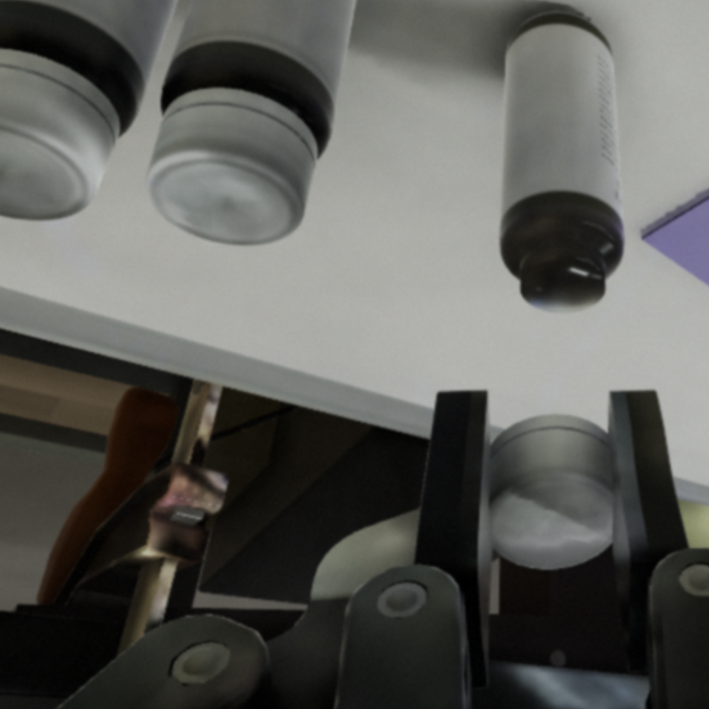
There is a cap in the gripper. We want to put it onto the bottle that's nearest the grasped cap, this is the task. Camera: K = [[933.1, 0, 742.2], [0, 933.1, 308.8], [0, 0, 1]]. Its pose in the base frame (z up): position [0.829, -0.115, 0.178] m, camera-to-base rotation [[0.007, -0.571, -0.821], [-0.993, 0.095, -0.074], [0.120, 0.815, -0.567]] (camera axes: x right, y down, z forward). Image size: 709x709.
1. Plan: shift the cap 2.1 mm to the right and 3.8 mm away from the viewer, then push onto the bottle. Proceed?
Not yet. Swing the cap's rear end 21° away from the viewer, pivoting on its leading end. Then make that move, and push it straight on.
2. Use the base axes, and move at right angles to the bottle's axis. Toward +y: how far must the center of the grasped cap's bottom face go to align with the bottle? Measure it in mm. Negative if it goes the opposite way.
-1.6
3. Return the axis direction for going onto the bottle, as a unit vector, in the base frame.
[0.00, 0.00, -1.00]
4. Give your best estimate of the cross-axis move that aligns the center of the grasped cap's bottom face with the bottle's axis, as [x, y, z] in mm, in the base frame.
[-4.0, -1.6, 0.0]
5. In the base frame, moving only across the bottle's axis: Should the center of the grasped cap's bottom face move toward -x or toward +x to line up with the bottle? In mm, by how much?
4.0 mm -x
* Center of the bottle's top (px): (563, 289)
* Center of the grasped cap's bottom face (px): (552, 463)
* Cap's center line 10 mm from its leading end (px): (553, 507)
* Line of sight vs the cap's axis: 43°
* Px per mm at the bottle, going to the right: 5.4
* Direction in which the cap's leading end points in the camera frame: [-0.18, -0.56, 0.81]
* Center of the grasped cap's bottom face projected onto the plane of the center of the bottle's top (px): (551, 277)
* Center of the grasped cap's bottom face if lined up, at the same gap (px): (565, 472)
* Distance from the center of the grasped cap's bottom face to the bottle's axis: 4.3 mm
